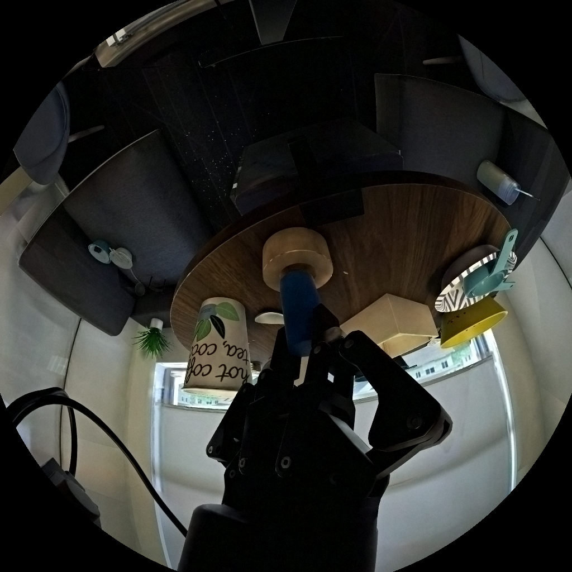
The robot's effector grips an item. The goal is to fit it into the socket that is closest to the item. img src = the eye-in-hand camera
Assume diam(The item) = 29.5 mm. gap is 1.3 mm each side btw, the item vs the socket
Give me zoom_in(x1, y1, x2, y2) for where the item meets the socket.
zoom_in(240, 220, 390, 370)
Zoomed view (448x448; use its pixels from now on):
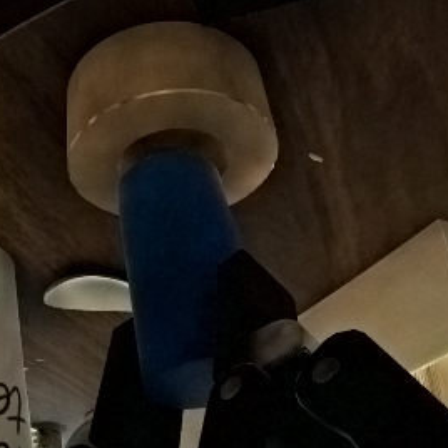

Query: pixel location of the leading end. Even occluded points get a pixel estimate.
[168, 188]

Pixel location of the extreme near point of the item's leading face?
[163, 152]

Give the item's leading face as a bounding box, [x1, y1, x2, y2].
[116, 151, 220, 222]

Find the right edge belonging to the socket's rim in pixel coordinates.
[229, 158]

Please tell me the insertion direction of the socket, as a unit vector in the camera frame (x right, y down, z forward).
[-0.06, -0.82, 0.56]

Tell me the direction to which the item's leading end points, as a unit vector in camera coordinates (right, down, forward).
[-0.12, -0.75, 0.65]

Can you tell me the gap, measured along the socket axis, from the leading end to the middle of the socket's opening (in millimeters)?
8.1 mm

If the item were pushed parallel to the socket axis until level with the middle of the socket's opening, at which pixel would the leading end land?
[166, 165]

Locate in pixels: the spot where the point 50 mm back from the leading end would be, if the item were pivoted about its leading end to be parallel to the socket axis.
[187, 358]

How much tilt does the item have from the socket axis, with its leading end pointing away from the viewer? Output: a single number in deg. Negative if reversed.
+6

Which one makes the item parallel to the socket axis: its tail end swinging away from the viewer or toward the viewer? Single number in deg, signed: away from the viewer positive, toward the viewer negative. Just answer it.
+6

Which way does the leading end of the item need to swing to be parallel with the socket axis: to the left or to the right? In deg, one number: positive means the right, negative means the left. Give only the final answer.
+4

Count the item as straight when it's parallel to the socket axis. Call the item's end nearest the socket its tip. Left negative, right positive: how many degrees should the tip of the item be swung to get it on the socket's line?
4°

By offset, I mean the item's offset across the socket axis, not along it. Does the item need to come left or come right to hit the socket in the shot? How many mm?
Right, 2.2 mm

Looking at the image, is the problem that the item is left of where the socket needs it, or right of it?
It's left of it.
